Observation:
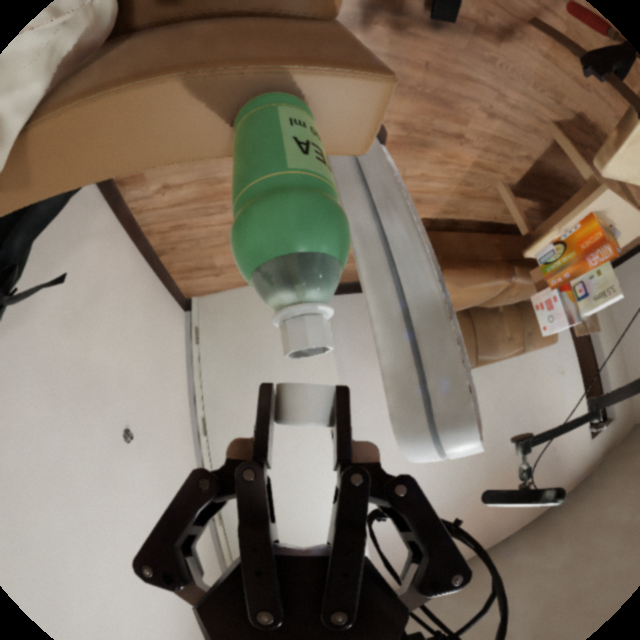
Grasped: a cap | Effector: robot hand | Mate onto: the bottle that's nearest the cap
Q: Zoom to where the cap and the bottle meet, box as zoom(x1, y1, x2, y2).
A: zoom(240, 320, 360, 440)
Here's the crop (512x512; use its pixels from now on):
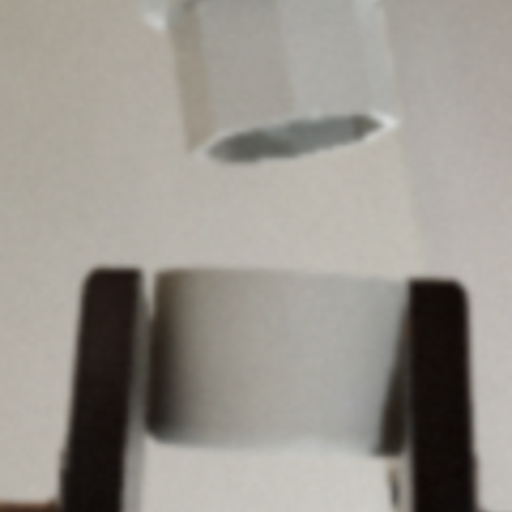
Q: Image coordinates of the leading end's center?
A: (286, 284)
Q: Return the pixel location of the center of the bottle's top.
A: (295, 140)
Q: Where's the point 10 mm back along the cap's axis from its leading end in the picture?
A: (281, 371)
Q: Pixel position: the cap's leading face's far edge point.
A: (289, 296)
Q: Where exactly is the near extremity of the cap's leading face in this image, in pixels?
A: (282, 269)
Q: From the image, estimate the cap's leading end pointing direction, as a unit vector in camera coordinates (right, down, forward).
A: [0.04, -0.94, 0.33]
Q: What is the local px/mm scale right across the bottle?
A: 8.7
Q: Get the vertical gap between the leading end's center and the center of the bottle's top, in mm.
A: 16.2 mm
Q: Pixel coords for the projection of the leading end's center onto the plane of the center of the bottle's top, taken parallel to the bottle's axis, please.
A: (265, 148)
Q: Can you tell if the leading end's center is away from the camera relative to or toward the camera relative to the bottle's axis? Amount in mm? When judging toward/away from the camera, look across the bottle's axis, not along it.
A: Hard to tell from this view: somewhere between 0.0 mm and 10.0 mm away. I'd look again from closer, or from another side.
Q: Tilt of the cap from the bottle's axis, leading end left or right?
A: right
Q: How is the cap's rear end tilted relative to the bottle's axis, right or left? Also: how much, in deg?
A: left, 12 deg
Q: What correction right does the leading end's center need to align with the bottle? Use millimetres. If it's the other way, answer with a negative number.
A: 3.6
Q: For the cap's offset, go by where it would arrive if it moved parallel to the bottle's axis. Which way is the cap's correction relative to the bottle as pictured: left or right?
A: Right
